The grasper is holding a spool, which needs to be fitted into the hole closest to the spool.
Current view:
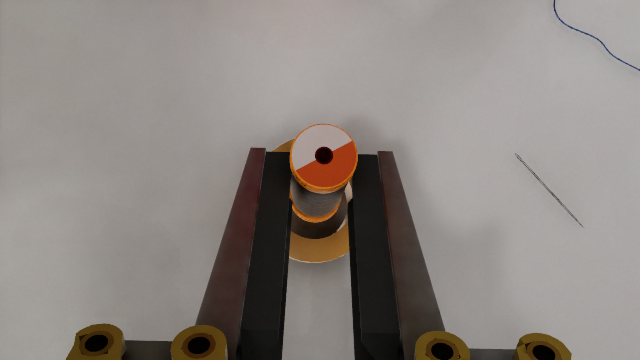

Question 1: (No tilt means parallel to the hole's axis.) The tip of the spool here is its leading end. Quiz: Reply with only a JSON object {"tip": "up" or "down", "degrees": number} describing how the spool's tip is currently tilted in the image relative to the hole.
{"tip": "down", "degrees": 5}

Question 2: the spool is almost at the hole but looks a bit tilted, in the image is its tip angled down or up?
its tip is angled down.

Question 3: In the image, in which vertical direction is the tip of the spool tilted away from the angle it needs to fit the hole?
Down
